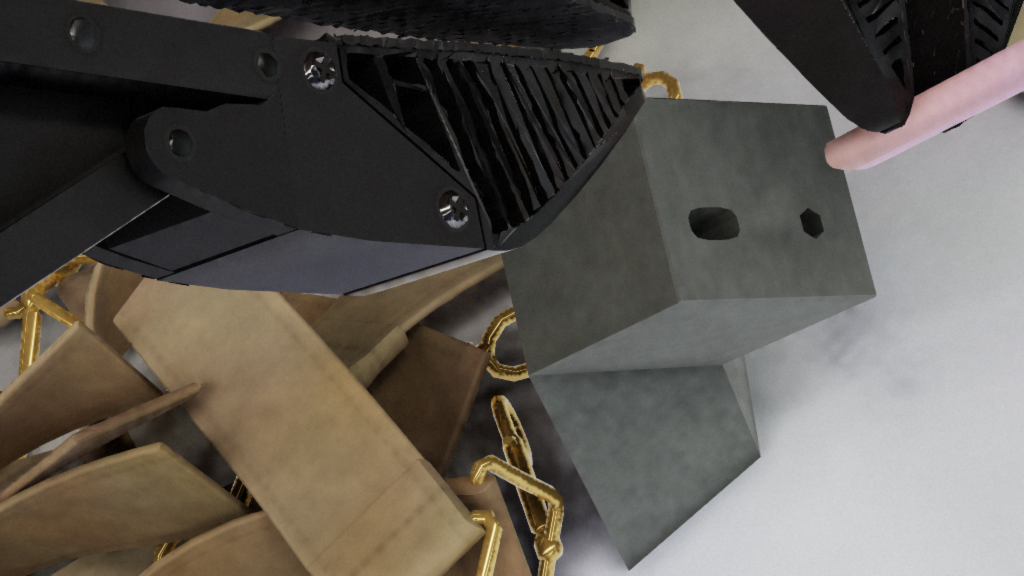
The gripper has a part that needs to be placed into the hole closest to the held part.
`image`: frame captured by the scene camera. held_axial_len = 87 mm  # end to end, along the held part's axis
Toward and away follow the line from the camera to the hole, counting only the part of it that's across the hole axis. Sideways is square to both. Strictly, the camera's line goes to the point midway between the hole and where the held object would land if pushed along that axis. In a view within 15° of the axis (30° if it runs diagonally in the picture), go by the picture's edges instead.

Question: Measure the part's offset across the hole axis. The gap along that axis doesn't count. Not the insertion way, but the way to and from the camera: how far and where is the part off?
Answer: 8.3 mm too far from the camera
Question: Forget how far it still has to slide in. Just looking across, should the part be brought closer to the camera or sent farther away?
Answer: closer
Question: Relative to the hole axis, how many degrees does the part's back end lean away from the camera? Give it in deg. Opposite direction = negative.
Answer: -5
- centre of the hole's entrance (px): (714, 223)
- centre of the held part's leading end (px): (844, 157)
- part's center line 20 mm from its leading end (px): (918, 119)
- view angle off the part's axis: 46 deg
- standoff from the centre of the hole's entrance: 27.9 mm
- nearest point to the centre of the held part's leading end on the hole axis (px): (817, 170)
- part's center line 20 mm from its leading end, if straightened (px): (924, 116)
